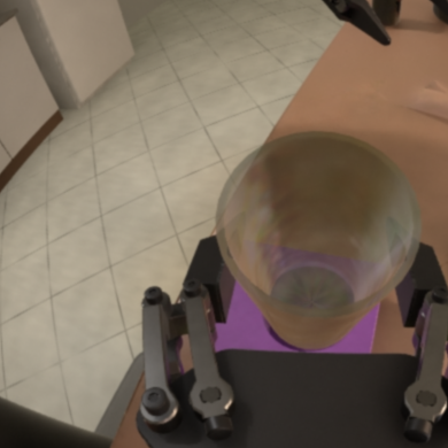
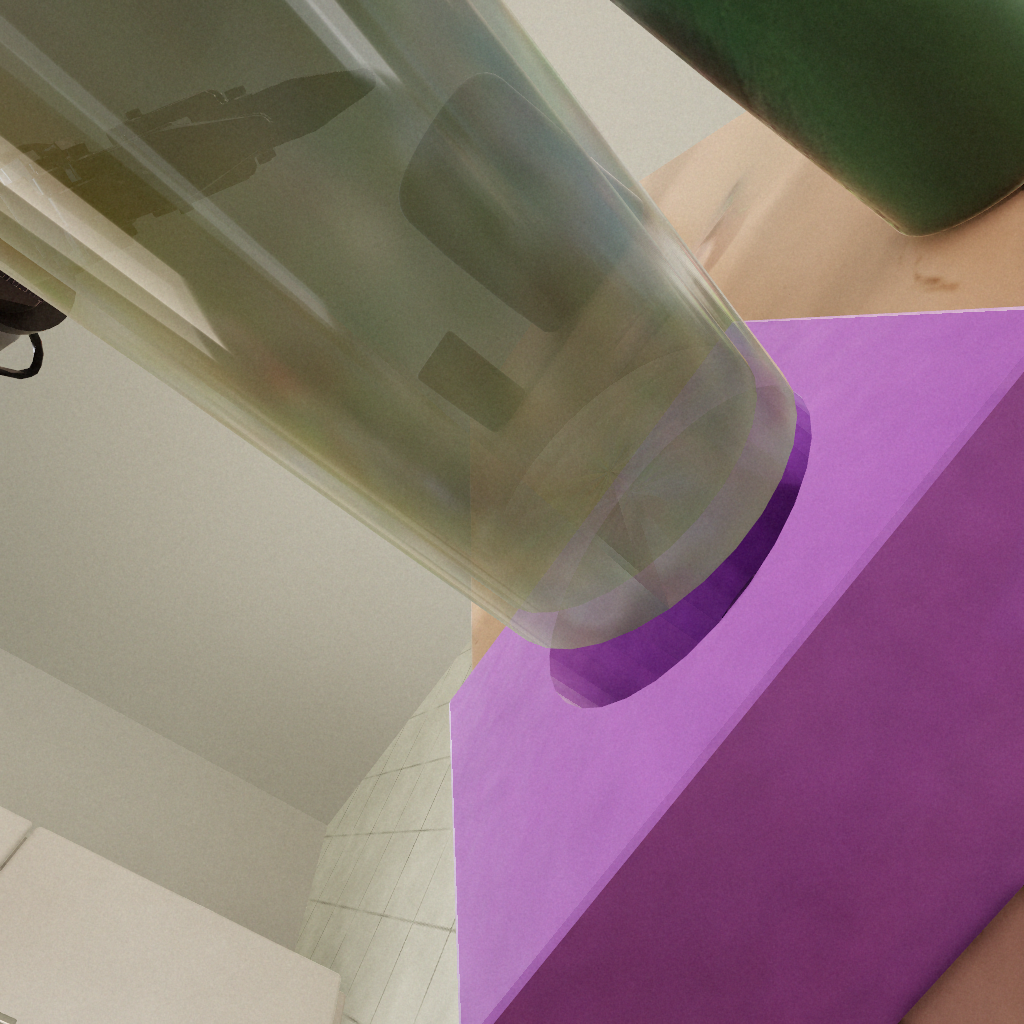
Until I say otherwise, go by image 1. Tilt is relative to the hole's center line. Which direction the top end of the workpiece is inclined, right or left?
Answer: It is inclined to the right.
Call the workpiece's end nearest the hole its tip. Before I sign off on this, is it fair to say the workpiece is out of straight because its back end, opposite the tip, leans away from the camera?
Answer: No
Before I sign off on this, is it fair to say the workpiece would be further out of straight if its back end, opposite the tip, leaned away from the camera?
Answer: No
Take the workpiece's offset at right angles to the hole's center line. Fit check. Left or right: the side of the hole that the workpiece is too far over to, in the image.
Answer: Right
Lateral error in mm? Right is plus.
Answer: 2.4 mm
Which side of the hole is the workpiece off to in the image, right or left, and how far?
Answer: Right, 2.4 mm
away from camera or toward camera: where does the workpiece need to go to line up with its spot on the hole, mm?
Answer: away from camera, 3.4 mm
